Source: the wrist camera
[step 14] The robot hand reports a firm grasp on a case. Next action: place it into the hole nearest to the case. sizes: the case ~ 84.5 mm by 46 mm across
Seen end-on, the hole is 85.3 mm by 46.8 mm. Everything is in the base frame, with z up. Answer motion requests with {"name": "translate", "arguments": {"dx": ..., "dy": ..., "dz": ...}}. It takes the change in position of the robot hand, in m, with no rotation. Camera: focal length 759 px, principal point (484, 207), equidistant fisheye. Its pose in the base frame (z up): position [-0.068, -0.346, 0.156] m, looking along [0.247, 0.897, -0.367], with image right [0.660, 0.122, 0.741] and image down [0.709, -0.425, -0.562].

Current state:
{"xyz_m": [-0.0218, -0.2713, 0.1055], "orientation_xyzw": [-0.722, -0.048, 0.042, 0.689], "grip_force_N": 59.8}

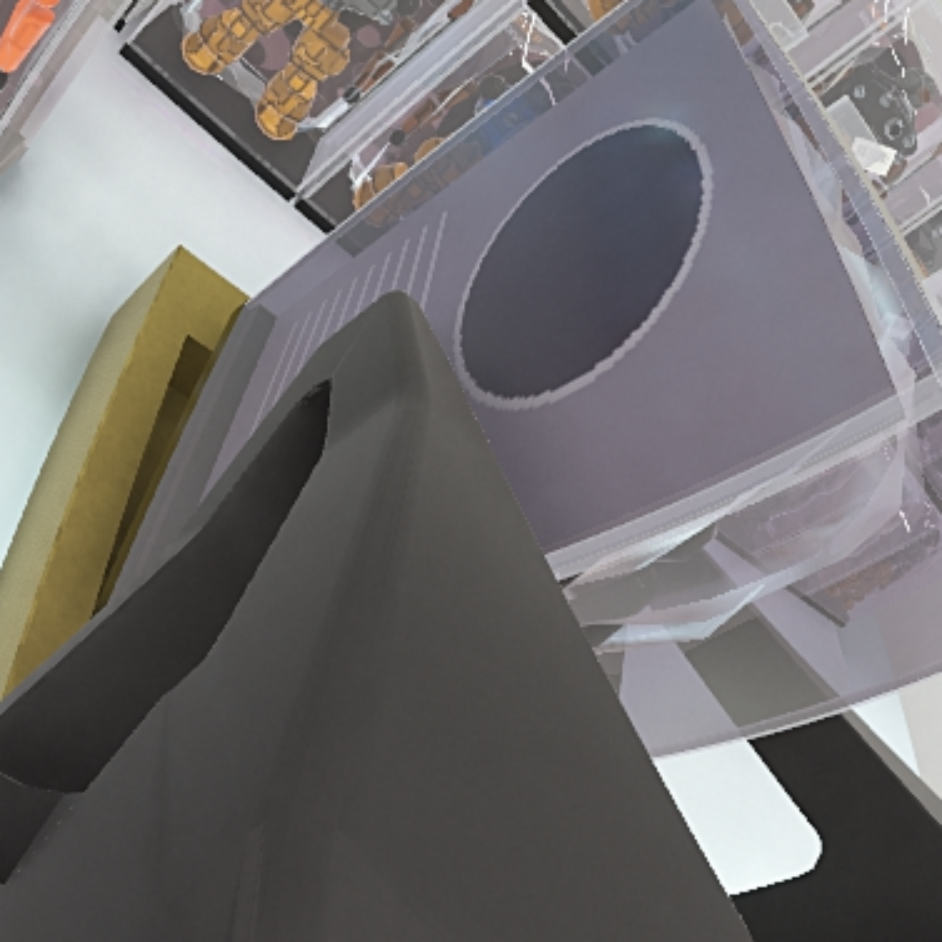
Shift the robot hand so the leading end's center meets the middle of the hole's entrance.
{"name": "translate", "arguments": {"dx": 0.0004, "dy": 0.0004, "dz": -0.0095}}

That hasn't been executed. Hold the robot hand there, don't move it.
{"name": "translate", "arguments": {"dx": 0.0000, "dy": 0.0000, "dz": 0.0000}}
